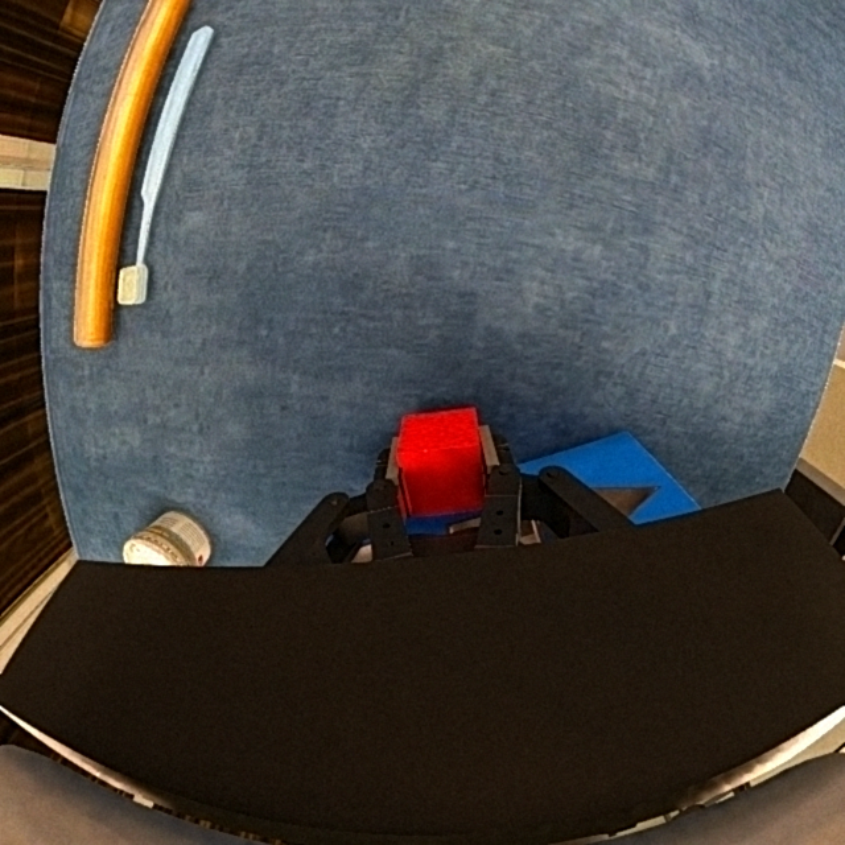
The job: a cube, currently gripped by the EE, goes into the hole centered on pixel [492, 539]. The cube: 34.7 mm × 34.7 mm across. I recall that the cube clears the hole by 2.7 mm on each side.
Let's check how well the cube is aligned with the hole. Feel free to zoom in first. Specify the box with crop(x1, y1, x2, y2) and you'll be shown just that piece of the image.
crop(320, 370, 550, 600)
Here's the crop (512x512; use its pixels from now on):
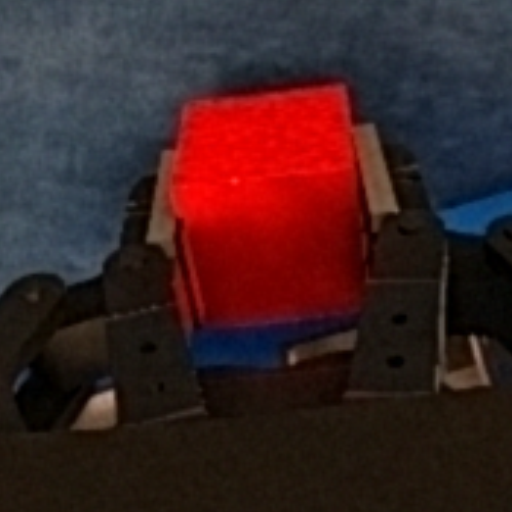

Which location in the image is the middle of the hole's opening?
[384, 378]

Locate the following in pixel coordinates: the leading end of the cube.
[285, 270]

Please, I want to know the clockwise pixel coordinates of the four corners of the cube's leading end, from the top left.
[212, 233], [357, 217], [370, 312], [202, 329]

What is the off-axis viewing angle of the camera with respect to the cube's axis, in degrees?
53°

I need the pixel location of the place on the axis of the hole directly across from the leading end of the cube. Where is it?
[363, 313]

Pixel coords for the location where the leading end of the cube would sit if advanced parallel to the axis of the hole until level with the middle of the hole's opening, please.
[306, 330]

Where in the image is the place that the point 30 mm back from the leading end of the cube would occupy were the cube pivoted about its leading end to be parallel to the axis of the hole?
[242, 150]

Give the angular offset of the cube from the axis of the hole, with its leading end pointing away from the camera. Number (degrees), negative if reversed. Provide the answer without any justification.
8

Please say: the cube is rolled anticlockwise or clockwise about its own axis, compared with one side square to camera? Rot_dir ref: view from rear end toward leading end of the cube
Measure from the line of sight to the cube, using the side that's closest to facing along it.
clockwise

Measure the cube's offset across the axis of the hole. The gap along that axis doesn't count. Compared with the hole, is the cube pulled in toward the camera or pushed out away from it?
Pushed out

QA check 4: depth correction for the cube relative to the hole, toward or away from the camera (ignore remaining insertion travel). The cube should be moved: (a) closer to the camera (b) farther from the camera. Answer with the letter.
a

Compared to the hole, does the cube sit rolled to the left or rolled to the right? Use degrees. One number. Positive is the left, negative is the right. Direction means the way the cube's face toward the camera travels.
2

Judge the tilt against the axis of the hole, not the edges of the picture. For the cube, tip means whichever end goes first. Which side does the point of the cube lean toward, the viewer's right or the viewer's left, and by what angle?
The viewer's left, 9°

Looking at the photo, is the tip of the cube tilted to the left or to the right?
To the left.

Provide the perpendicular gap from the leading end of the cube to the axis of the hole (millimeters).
29.4 mm
